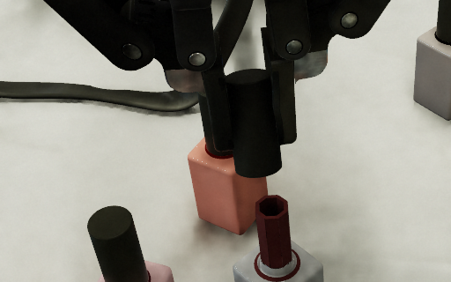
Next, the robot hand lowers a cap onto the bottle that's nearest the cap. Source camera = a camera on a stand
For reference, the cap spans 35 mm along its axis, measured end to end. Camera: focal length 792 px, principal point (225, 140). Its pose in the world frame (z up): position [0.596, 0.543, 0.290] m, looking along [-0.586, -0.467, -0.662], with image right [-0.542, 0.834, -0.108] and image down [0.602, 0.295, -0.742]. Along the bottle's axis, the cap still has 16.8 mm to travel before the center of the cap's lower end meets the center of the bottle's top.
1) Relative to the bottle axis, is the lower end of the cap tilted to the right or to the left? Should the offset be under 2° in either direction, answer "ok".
ok
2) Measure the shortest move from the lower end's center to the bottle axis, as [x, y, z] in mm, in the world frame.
[1.1, 4.6, 0.0]
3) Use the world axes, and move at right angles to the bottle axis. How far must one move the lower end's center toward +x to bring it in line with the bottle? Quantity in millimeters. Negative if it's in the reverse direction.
1.1
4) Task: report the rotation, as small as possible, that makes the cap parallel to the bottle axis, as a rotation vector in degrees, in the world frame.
[-12, 16, 0]
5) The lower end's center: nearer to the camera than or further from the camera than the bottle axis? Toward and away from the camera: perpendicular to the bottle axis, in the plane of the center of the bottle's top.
further
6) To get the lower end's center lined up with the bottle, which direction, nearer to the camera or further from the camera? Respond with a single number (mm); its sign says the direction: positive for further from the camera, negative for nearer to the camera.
-3.5
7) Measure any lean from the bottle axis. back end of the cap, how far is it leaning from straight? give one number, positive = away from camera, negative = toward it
+20°
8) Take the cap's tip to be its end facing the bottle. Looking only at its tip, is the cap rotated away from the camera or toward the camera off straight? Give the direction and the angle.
Toward the camera, 20°
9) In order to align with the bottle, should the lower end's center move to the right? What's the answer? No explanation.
yes
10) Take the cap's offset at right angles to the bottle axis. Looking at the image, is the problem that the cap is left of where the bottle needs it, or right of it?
It's left of it.
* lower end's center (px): (258, 168)
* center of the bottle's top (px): (271, 206)
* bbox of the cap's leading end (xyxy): [235, 158, 282, 178]
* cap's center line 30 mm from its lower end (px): (249, 88)
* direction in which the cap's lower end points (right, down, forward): [0.12, 0.92, 0.37]
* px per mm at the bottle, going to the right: 2.7
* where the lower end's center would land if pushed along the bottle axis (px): (262, 200)
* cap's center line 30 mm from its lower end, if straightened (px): (251, 103)
